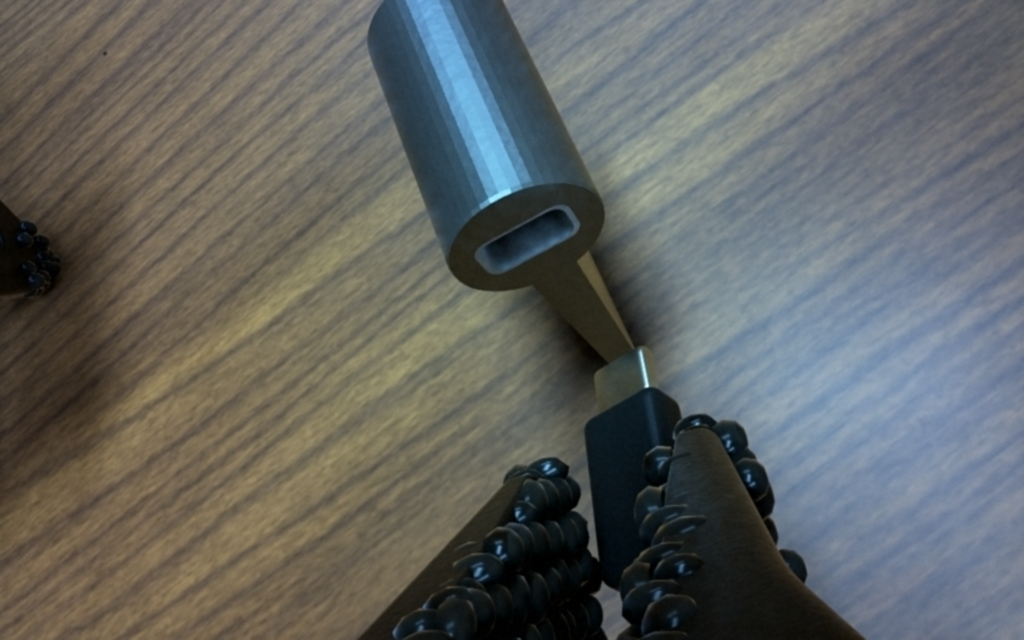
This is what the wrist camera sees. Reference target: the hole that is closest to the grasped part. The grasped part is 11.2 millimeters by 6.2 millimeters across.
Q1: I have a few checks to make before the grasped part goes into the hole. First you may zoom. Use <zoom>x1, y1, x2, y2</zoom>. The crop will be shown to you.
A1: <zoom>420, 140, 910, 630</zoom>
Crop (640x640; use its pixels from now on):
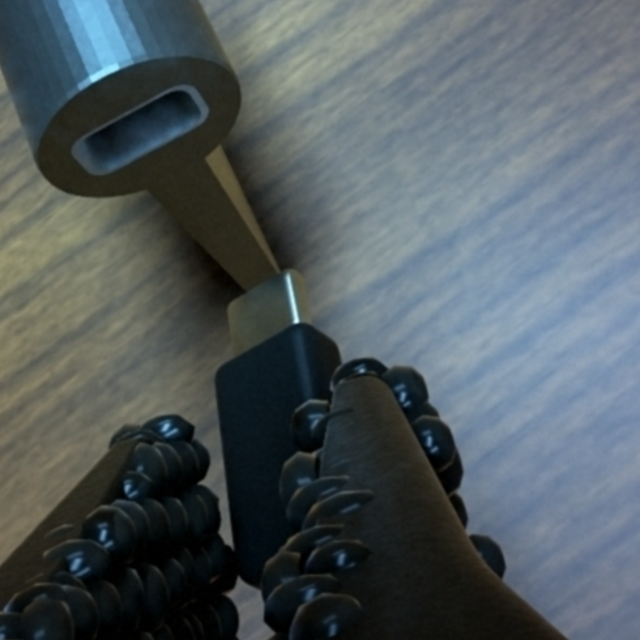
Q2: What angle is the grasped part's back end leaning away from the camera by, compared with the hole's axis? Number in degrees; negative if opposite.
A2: -14.4
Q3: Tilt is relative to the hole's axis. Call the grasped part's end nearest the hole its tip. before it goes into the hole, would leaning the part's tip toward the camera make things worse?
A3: no
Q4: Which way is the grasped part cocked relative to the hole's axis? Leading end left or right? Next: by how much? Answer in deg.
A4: Right, 12.3 degrees
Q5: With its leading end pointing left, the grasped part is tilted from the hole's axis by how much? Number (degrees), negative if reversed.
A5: -12.3
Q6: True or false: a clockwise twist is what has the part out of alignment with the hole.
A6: False
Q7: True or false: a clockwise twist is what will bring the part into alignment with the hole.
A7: True
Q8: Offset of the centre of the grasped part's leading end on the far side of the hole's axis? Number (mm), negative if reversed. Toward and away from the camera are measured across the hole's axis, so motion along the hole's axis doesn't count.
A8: 5.8
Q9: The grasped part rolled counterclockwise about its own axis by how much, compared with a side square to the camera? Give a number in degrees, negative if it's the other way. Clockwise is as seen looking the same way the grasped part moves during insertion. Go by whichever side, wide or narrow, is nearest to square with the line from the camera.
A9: 32.9
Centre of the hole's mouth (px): [140, 131]
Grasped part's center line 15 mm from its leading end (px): [284, 422]
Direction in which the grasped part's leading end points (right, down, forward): [-0.05, -0.74, 0.67]
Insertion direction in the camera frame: [-0.32, -0.80, 0.50]
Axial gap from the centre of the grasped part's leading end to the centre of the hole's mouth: 17.8 mm
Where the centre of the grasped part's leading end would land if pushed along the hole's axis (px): [196, 141]
